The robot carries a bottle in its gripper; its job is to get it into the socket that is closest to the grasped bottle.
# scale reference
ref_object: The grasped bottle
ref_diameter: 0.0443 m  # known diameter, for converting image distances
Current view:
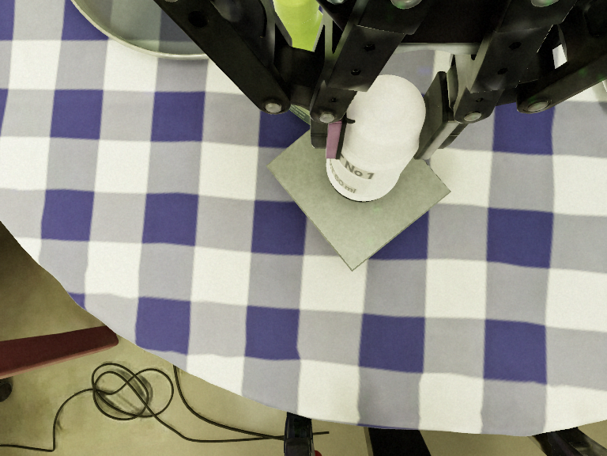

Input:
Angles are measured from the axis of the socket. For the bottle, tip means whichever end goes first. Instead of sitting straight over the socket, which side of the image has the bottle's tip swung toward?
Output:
Left

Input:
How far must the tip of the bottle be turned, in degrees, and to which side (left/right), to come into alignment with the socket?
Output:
3 degrees, right

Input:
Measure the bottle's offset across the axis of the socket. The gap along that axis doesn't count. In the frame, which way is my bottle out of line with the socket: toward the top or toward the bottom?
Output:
bottom

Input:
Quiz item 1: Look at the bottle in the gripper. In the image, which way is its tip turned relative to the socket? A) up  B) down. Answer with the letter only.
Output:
B

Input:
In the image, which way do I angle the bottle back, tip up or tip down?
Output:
Tip up

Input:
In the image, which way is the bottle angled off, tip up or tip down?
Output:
Tip down
